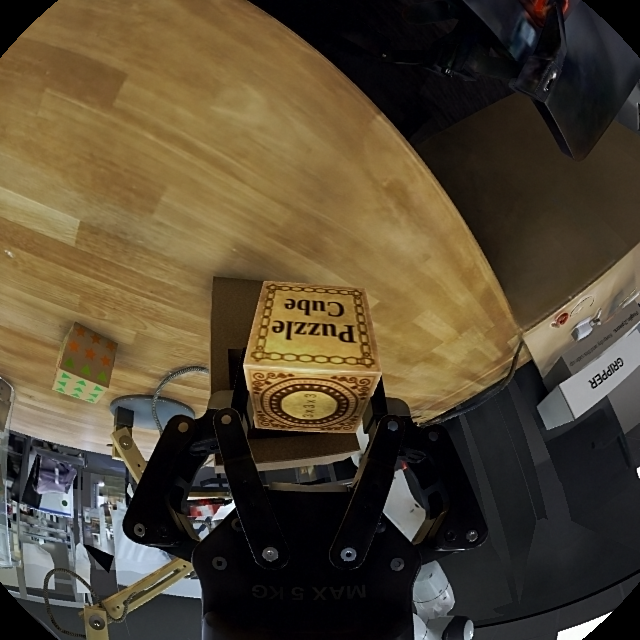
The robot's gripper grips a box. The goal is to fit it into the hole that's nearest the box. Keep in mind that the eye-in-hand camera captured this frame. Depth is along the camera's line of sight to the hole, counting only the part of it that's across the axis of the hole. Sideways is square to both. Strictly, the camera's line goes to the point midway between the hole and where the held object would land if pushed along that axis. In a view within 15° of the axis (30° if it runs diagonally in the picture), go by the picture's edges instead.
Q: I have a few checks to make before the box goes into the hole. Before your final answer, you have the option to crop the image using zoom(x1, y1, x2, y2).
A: zoom(190, 290, 440, 540)
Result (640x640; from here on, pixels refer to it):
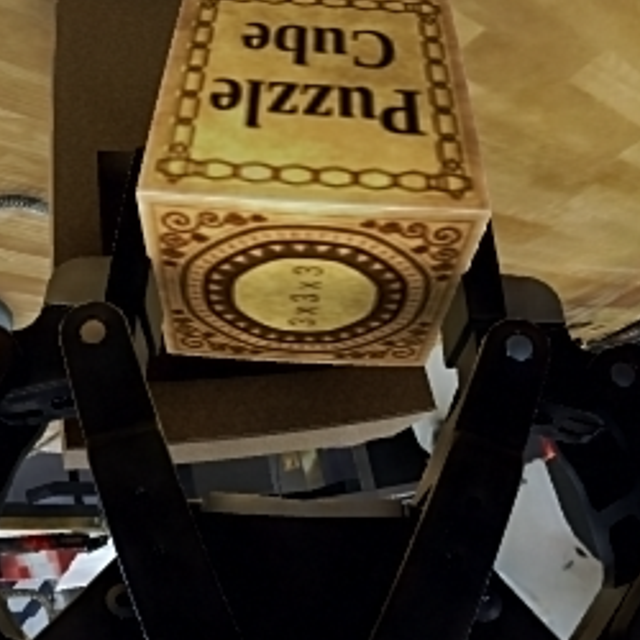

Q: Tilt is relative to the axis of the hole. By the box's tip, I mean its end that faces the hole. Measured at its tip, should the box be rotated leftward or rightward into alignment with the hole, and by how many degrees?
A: Leftward, 16°

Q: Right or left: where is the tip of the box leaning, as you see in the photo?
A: right

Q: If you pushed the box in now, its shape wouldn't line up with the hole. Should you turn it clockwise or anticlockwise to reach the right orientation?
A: Turn it anticlockwise.

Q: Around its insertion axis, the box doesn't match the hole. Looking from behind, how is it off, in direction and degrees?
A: Clockwise by 14°

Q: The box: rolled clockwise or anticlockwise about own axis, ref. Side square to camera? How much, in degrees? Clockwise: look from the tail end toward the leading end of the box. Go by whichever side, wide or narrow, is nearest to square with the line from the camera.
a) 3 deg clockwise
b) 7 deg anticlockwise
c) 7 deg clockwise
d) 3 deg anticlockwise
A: d
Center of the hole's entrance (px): [222, 257]
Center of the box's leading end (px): [300, 252]
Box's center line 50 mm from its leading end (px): [315, 106]
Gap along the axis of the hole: 11 mm
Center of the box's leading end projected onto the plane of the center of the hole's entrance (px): [286, 271]
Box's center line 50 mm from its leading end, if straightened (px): [381, 134]
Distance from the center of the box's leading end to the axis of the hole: 17 mm
